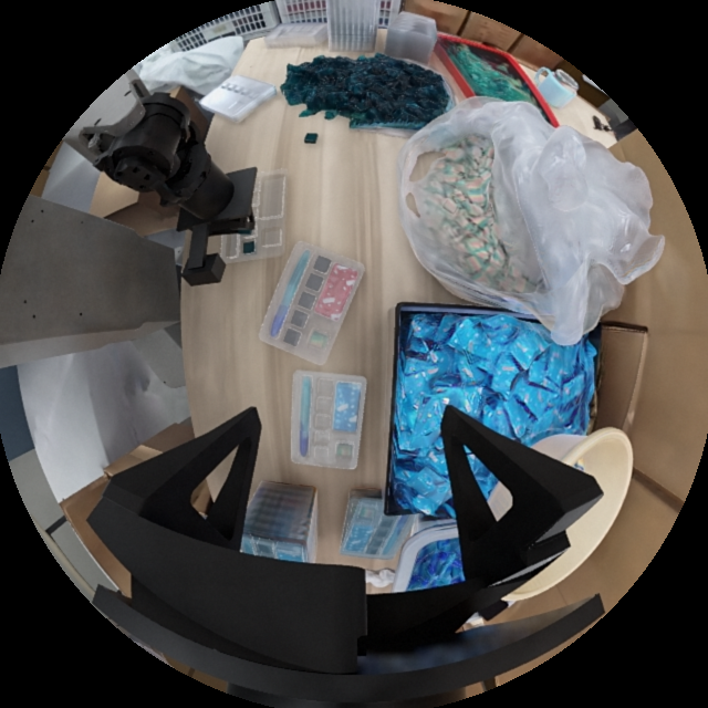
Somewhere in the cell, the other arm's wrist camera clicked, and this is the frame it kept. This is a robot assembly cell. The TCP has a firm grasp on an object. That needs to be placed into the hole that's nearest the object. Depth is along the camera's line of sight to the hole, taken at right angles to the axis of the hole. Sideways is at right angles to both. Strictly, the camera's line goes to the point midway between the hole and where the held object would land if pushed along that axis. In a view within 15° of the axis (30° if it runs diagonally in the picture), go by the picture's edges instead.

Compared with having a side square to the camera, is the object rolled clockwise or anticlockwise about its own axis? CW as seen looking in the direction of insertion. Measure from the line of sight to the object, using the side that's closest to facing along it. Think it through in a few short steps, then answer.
Across its leading end, its midline runs from (245, 235) to (248, 223)
Square to the camera, that would run from (242, 234) to (251, 224)
So it's rolled about 30° anticlockwise
Answer: Anticlockwise
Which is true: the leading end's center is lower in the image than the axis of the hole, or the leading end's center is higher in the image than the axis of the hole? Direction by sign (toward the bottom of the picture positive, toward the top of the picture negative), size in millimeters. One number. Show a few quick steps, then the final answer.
Leading end at (246, 229), hole at (248, 229)
Gap along the axis ≈ 0.7 mm
Pushed straight in, it lands at (247, 229)
Its miss has a component of 1.1 px toward the bottom of the picture
Scale that way ≈ 0.67 px/mm
Offset = 1.1 / 0.67 = 1.6 mm
Answer: 1.6
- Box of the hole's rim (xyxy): [241, 221, 255, 237]
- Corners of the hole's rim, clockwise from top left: (242, 223), (255, 221), (255, 235), (241, 237)
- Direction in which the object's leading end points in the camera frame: [-0.01, -0.17, 0.98]
